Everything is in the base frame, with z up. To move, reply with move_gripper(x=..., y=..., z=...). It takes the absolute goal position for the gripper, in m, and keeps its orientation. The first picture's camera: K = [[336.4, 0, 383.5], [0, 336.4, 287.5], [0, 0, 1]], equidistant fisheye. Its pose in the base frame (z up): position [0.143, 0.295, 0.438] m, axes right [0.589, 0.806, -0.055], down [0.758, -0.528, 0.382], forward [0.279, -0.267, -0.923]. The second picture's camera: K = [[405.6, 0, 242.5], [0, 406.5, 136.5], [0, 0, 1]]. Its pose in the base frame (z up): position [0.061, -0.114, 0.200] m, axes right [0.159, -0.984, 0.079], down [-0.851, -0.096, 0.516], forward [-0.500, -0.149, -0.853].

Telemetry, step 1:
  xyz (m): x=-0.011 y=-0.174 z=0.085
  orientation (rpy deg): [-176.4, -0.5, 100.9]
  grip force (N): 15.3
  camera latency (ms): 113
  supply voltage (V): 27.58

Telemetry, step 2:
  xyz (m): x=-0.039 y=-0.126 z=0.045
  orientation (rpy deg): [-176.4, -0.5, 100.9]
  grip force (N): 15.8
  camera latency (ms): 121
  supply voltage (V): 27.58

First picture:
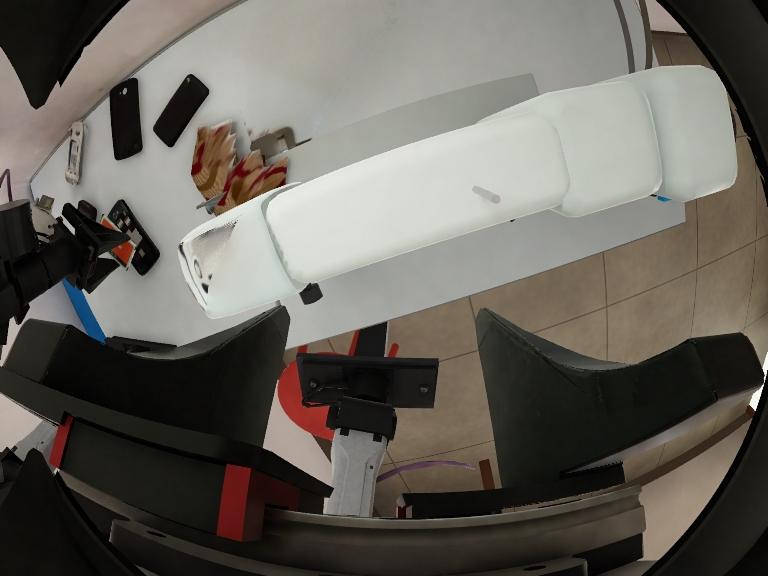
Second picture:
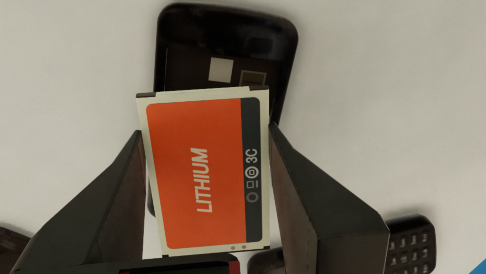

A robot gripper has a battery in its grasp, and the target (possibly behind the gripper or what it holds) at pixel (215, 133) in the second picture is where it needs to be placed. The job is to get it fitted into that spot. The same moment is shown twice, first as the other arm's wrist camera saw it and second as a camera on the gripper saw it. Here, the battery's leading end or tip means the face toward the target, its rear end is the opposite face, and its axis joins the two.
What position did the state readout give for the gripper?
x=-0.039 y=-0.126 z=0.045
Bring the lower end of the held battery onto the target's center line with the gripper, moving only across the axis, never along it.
move_gripper(x=-0.035, y=-0.128, z=0.045)
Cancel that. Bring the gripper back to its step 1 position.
move_gripper(x=-0.011, y=-0.174, z=0.085)
